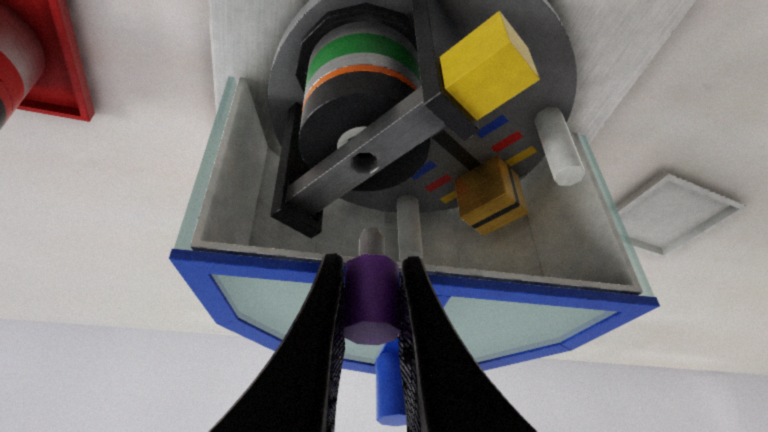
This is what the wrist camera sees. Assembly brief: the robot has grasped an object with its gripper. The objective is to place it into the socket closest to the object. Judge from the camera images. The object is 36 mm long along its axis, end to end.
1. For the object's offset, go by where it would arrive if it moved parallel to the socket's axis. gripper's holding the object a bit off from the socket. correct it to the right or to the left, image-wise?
to the left

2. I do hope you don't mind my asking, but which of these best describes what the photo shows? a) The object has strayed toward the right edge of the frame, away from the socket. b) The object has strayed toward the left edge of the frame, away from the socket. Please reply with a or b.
a

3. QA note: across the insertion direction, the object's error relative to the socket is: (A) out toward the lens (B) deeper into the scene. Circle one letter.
A
